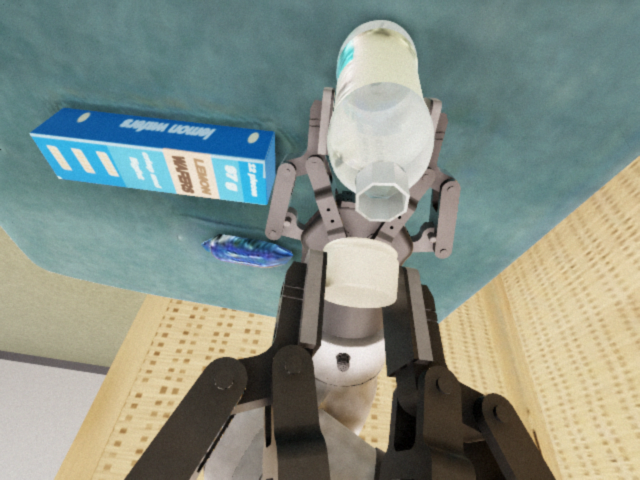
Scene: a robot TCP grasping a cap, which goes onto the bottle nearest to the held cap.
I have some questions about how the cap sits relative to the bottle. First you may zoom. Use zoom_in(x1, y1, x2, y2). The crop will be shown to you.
zoom_in(290, 160, 460, 330)
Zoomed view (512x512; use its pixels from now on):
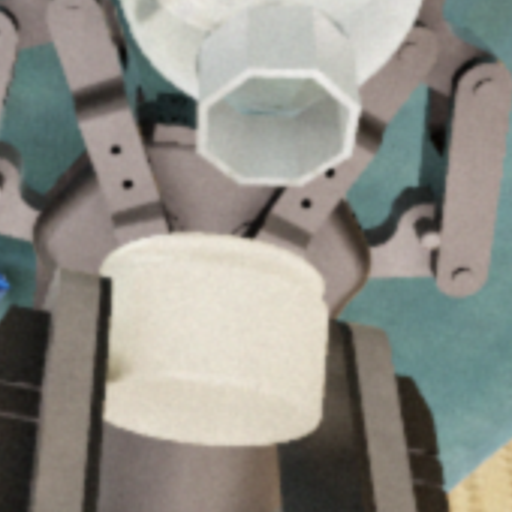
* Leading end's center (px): [210, 281]
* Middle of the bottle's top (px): [276, 130]
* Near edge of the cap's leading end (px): [203, 232]
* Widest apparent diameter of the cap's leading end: 224 px
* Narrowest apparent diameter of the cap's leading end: 88 px
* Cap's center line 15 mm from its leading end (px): [202, 387]
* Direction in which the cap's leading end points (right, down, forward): [0.12, -0.90, 0.42]
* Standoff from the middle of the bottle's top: 29 mm
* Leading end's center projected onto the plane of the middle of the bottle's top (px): [212, 133]
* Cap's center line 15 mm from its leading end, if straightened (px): [208, 374]
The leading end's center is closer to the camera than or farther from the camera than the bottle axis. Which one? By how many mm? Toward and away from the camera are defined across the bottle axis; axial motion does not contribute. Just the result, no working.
0 mm
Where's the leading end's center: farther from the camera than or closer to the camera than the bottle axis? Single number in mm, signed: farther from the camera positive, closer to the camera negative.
0
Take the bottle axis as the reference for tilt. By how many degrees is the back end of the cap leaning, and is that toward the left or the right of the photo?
4°, toward the left.
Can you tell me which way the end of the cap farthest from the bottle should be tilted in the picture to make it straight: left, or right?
Right
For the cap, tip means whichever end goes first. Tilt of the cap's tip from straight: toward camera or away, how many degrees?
Toward, 15°
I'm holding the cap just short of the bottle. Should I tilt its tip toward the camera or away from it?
Away from the camera.
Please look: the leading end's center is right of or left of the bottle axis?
Left
